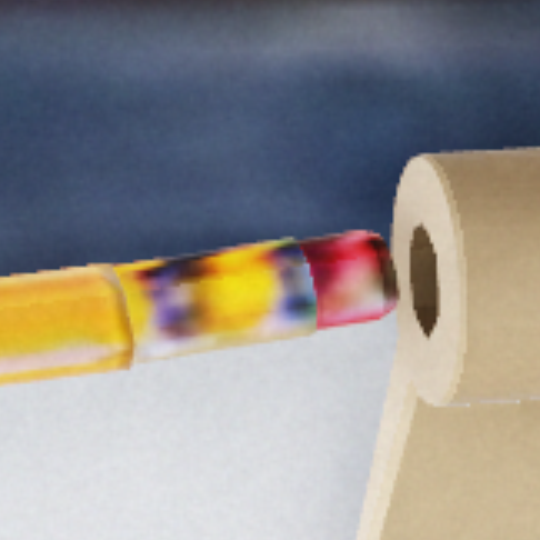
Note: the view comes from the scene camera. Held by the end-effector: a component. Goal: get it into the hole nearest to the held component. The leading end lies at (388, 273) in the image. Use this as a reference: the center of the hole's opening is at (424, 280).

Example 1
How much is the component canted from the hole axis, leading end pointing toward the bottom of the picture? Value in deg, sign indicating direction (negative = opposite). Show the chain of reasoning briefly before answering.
Leading end at (388, 273)
20 mm back along its center line: (152, 307)
If it were straight, that would be at (150, 287)
The difference has a component of 19.4 px toward the bottom of the picture
At about 12.28 px/mm, that's 19.4 / 12.28 = 1.6 mm
Its back end leans asin(1.6 / 20) = 5° that way, so its leading end points toward the top of the picture
=> -5

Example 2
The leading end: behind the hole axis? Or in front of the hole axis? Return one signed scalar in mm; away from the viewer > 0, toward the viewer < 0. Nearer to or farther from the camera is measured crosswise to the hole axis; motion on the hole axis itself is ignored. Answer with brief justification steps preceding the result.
Leading end at (388, 273), hole at (424, 280)
Gap along the axis ≈ 2.8 mm
Pushed straight in, it lands at (422, 271)
Its miss has a component of 1.5 px away from the viewer
Scale that way ≈ 3.22 px/mm
Offset = 1.5 / 3.22 = 0.5 mm
=> 0.5

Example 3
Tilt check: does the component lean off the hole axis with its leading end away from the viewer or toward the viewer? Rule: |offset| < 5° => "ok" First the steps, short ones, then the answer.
If it were straight, the component would be seen about 75° from end-on
It's seen about 76° from end-on
Its back end leans 76 - 75 = 1° away from the viewer, so its leading end points toward the viewer
=> ok
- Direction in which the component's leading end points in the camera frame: [0.98, -0.14, 0.15]
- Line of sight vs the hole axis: 75°
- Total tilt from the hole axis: 5°
